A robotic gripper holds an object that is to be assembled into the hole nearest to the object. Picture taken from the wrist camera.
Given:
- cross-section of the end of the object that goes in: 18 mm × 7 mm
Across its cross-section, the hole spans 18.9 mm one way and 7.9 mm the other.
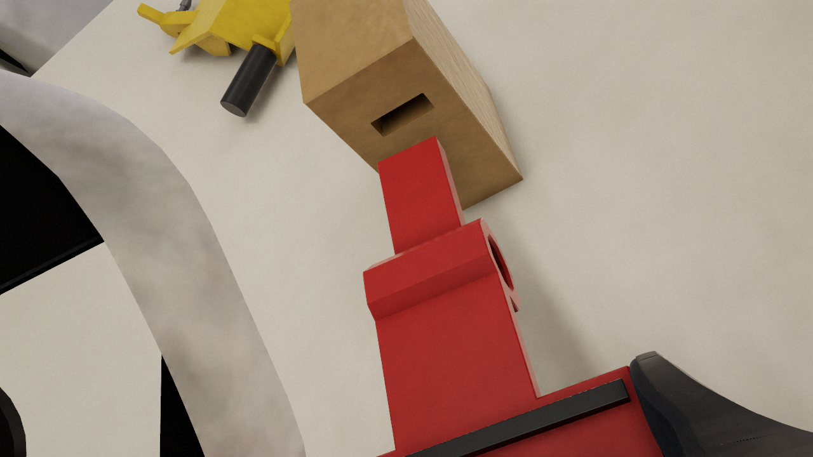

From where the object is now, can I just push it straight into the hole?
No. Swing the object's tail end 4° away from the camera, pivoting on its leading end. Roll it 6° counterclockwise, as seen from its tail end. Shift the object 0.7 mm right and 7.0 mm away from the camera. Then guide it straight in.
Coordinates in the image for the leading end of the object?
(410, 156)
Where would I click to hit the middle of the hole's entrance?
(402, 115)
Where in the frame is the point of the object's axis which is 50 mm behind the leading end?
(446, 301)
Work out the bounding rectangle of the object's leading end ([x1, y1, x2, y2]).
[376, 134, 444, 177]
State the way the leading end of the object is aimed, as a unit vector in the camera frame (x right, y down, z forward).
[-0.16, -0.74, 0.65]
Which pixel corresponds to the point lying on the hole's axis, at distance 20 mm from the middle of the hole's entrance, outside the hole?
(415, 163)
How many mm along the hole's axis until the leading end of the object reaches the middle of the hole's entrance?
23.5 mm
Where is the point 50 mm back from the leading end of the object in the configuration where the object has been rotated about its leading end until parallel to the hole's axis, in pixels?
(450, 308)
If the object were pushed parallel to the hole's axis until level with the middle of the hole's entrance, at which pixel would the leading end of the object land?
(396, 99)
